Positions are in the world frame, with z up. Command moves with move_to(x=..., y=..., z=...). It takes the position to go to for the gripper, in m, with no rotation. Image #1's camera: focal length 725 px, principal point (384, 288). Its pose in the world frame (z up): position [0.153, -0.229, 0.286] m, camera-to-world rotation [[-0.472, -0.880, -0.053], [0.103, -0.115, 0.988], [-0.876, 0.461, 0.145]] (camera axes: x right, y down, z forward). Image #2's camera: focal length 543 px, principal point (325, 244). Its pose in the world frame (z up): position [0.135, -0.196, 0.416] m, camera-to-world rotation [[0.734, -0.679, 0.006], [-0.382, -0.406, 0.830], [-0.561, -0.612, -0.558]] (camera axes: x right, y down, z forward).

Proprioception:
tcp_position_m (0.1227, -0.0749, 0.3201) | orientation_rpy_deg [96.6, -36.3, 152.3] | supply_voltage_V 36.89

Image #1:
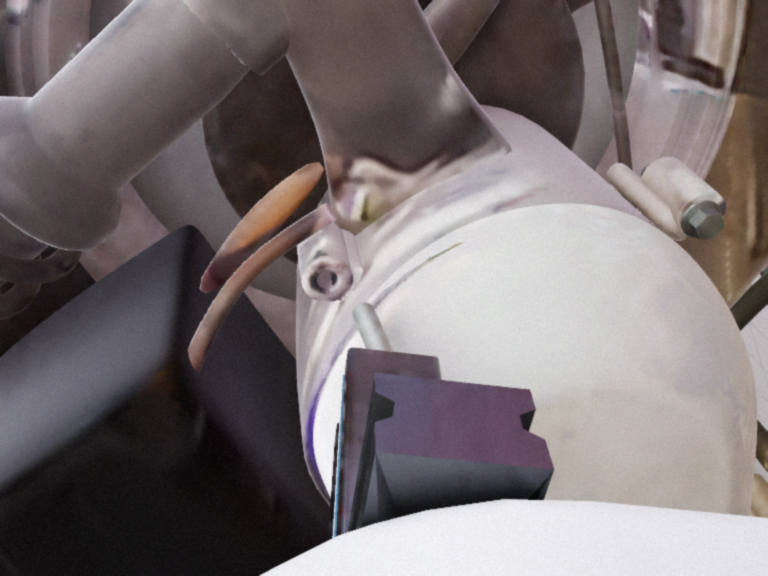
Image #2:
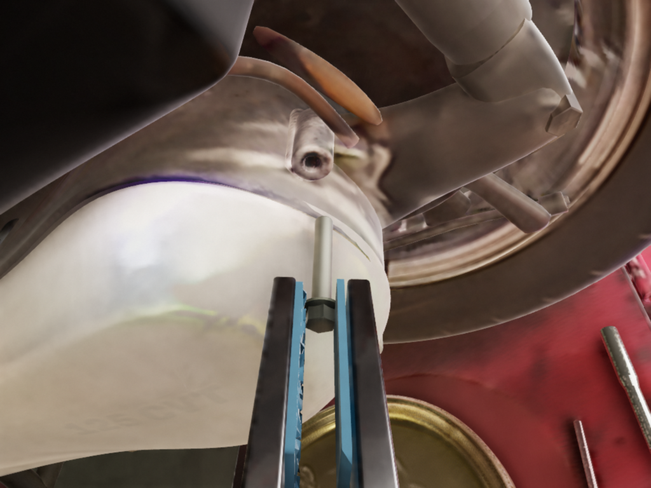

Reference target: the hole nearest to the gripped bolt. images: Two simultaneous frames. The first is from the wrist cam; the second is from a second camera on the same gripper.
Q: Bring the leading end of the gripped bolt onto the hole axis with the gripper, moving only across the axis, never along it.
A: move_to(x=0.1223, y=-0.0746, z=0.3287)

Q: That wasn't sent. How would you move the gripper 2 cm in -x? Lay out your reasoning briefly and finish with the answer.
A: Now at (0.1227, -0.0749, 0.3201)
Move by (-0.0200, 0.0000, 0.0000)
x: 0.1227 - 0.0200 = 0.1027
y: -0.0749 + 0.0000 = -0.0749
z: 0.3201 + 0.0000 = 0.3201
Final answer: move_to(x=0.1027, y=-0.0749, z=0.3201)
